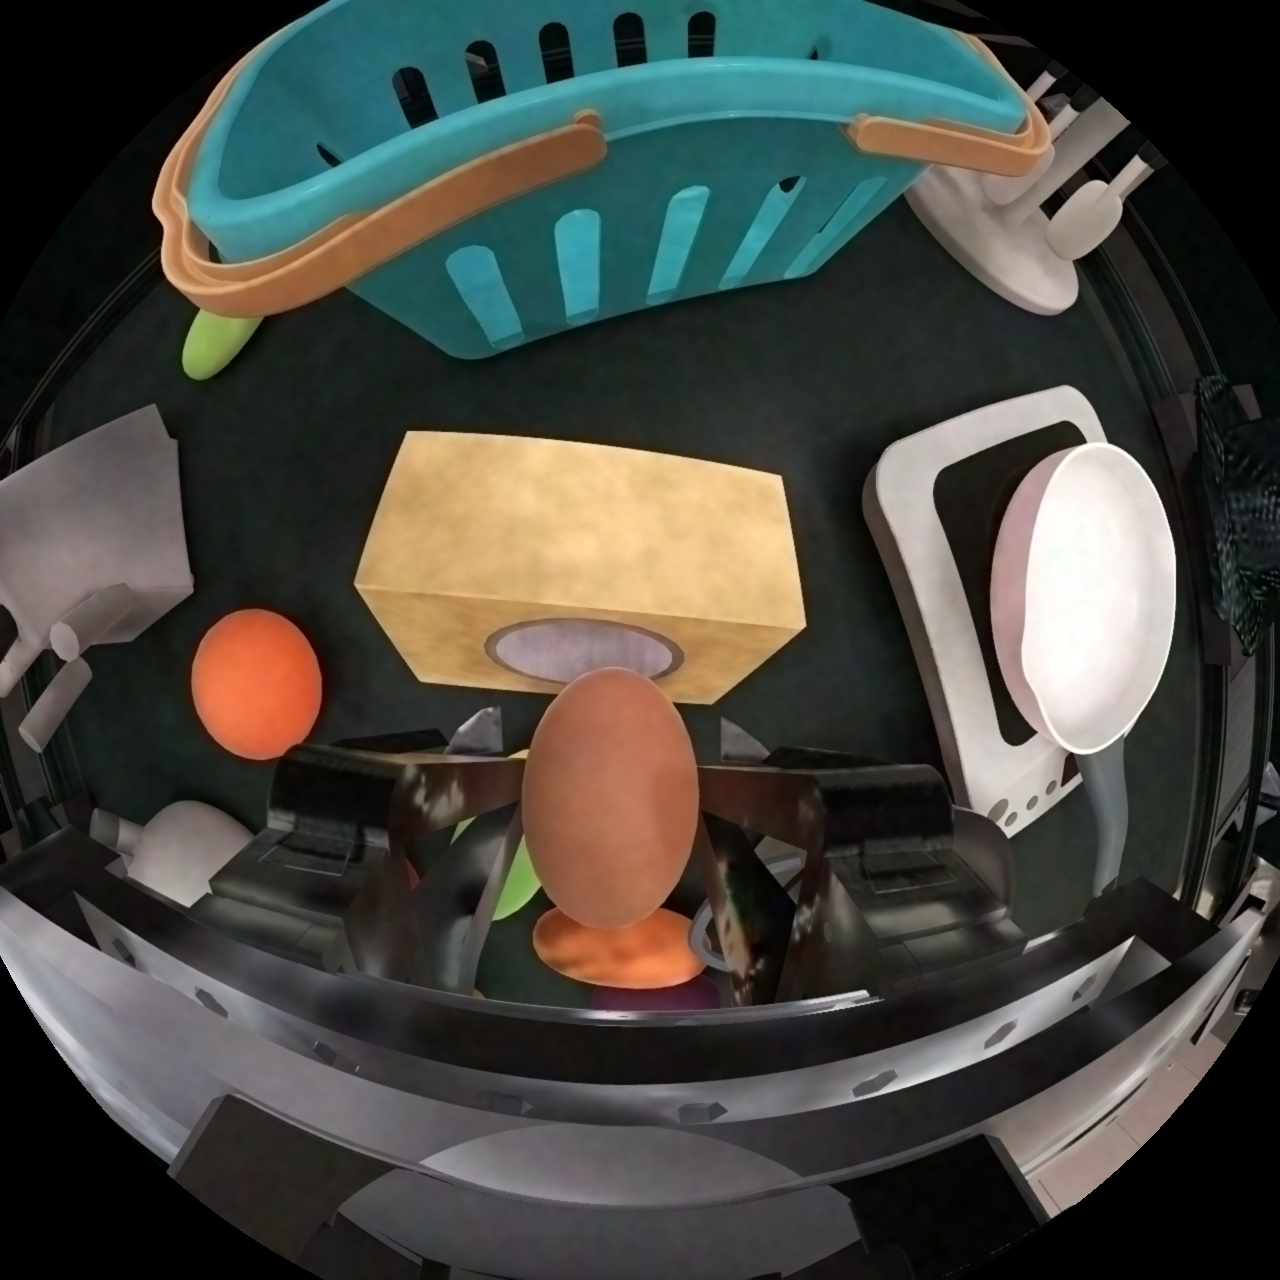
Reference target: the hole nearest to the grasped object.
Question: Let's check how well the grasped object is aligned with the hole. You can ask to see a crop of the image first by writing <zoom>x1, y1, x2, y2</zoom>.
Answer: <zoom>310, 470, 840, 1000</zoom>
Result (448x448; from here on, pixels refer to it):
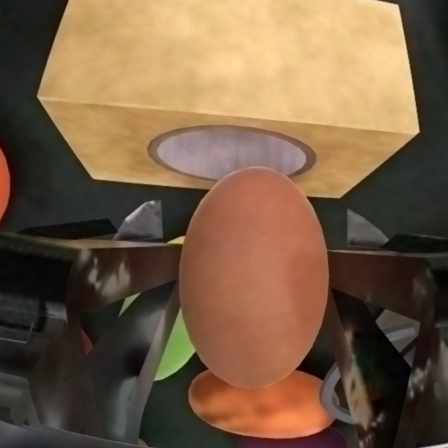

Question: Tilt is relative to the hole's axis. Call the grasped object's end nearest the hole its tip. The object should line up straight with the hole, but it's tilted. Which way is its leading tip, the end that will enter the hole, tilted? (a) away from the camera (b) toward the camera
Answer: a

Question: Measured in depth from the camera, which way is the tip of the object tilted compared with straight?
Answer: Away from the camera

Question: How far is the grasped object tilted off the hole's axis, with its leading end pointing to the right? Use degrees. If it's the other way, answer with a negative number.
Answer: 0.5
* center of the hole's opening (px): (231, 159)
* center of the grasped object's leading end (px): (258, 169)
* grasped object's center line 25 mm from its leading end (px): (255, 253)
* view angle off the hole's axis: 69.5°
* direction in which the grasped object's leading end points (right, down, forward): [0.02, -0.90, 0.44]
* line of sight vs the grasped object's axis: 67.5°
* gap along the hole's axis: 2.8 mm
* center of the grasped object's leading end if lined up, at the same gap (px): (231, 168)
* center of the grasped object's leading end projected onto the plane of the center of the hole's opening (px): (258, 160)
